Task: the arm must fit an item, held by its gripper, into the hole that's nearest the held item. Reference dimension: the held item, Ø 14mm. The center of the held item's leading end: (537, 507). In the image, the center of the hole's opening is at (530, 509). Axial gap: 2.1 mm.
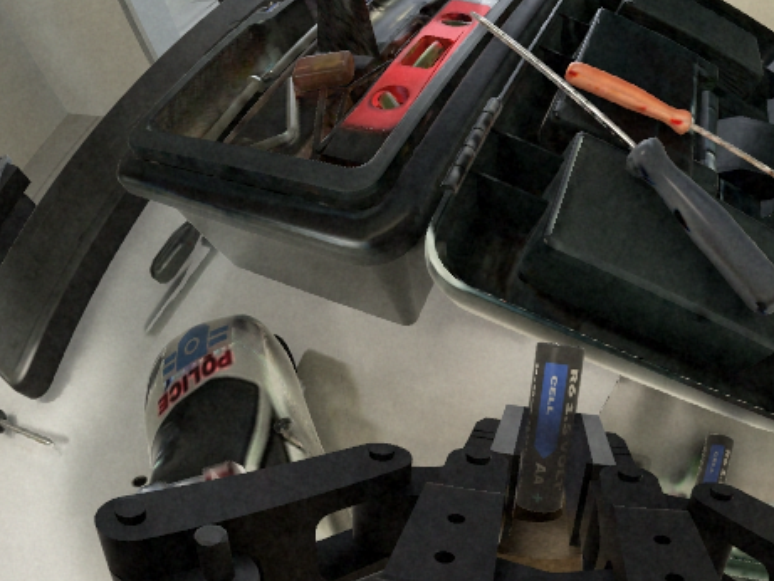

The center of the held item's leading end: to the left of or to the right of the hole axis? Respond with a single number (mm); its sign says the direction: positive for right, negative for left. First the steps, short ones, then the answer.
Leading end at (537, 507), hole at (530, 509)
Gap along the axis ≈ 2.1 mm
Pushed straight in, it lands at (536, 513)
Its miss has a component of 7.3 px right
Scale that way ≈ 3.32 px/mm
Offset = 7.3 / 3.32 = 2.2 mm
Final answer: 2.2
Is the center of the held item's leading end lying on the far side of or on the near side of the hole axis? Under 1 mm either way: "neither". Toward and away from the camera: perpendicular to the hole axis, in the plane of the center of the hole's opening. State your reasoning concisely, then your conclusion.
Leading end at (537, 507), hole at (530, 509)
Gap along the axis ≈ 2.1 mm
Pushed straight in, it lands at (536, 513)
Its miss has a component of 3.4 px to the near side
Scale that way ≈ 1.19 px/mm
Offset = 3.4 / 1.19 = 2.9 mm
Final answer: Near side
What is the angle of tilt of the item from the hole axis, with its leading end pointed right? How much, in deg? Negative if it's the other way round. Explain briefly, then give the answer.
Leading end at (537, 507)
30 mm back along its center line: (552, 410)
If it were straight, that would be at (549, 410)
The difference has a component of 2.2 px right
At about 3.47 px/mm, that's 2.2 / 3.47 = 0.6 mm
Its tail end leans asin(0.6 / 30) = 1° that way, so its leading end points left
Final answer: -1
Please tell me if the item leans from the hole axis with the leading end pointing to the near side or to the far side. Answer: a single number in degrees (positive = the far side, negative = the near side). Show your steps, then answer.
If it were straight, the item would be seen about 69° from end-on
It's seen about 70° from end-on
Its tail end leans 70 - 69 = 1° to the far side, so its leading end points to the near side
Final answer: -1
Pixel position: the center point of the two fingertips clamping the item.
(547, 450)
